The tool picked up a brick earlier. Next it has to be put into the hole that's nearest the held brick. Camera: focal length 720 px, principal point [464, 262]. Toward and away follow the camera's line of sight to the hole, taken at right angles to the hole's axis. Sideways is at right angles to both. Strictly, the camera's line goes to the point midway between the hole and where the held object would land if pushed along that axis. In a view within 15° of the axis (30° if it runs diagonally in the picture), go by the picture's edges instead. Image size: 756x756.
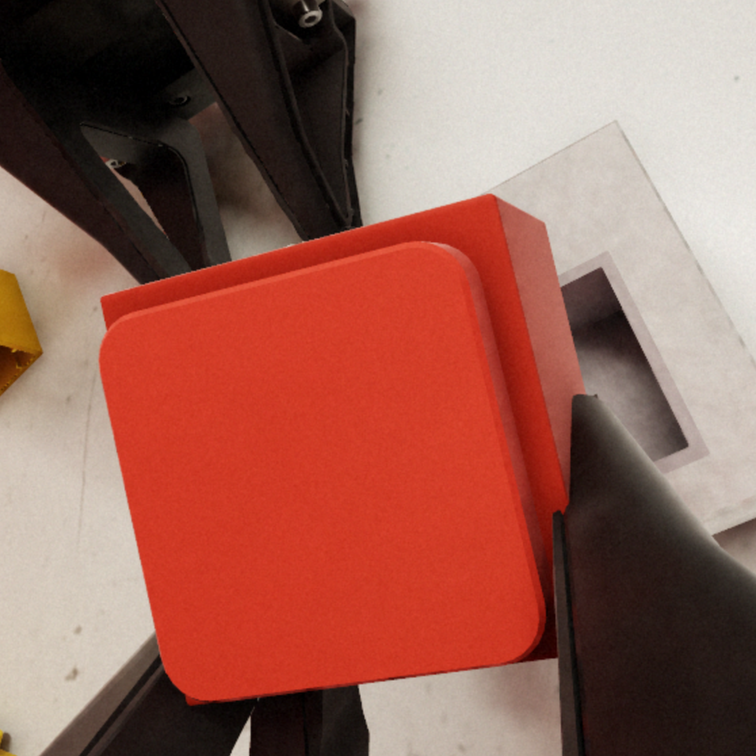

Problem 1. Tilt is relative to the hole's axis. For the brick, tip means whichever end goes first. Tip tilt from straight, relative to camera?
22° away from the camera.

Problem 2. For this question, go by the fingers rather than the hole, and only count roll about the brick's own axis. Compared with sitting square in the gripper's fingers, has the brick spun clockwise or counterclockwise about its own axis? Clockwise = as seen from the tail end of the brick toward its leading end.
clockwise

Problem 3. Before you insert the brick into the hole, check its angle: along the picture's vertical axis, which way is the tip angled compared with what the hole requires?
Up

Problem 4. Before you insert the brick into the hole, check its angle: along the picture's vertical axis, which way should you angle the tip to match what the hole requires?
Down

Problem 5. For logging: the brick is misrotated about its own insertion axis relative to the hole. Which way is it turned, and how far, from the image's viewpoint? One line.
clockwise 13 degrees

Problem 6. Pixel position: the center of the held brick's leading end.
[449, 376]

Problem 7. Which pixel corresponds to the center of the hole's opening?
[551, 392]

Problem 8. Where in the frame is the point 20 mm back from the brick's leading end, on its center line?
[404, 409]

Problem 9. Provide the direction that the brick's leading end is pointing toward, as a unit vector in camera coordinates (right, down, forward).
[0.20, -0.01, 0.98]

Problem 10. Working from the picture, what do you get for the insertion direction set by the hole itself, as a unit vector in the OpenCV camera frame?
[0.41, 0.36, 0.84]

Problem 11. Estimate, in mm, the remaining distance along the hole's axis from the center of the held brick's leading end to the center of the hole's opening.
34.0 mm

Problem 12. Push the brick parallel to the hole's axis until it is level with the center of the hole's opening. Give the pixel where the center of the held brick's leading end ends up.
[538, 423]

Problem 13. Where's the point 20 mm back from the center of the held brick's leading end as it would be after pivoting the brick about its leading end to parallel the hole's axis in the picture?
[364, 331]
